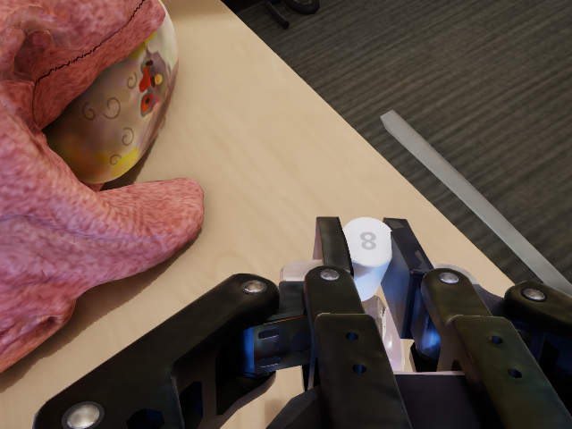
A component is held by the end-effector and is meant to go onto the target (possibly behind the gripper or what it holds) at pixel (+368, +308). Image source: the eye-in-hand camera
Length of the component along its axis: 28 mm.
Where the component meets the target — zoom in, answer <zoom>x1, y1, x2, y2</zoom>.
<zoom>270, 170, 460, 360</zoom>
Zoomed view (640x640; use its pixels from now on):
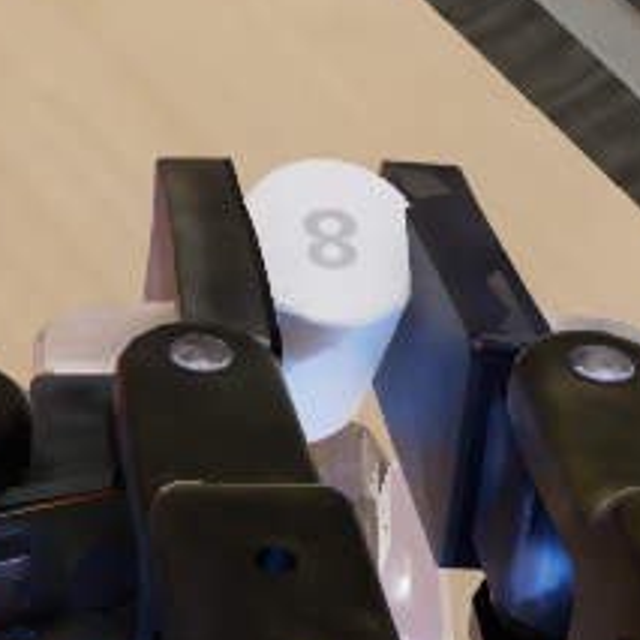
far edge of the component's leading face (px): (276, 284)
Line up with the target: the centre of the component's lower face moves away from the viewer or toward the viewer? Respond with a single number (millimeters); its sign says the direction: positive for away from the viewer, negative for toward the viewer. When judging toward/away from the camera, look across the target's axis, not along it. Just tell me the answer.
2.8
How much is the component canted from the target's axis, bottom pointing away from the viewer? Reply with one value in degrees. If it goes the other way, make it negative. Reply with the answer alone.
5
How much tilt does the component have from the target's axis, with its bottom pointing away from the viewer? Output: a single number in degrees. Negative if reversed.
5
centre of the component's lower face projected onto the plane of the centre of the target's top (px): (298, 491)
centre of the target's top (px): (331, 466)
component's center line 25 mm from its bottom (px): (325, 252)
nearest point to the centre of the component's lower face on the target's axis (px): (320, 336)
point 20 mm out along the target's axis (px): (325, 388)
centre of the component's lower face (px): (282, 363)
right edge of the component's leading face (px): (368, 362)
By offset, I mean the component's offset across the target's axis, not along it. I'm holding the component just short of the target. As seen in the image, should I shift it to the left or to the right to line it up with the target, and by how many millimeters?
To the right, 4.1 mm
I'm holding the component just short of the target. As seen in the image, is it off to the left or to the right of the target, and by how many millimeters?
To the left, 4.1 mm
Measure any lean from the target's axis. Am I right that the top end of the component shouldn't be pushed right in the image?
Yes
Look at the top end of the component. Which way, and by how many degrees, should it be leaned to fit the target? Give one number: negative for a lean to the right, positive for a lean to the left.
+12°
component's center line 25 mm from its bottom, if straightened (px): (267, 233)
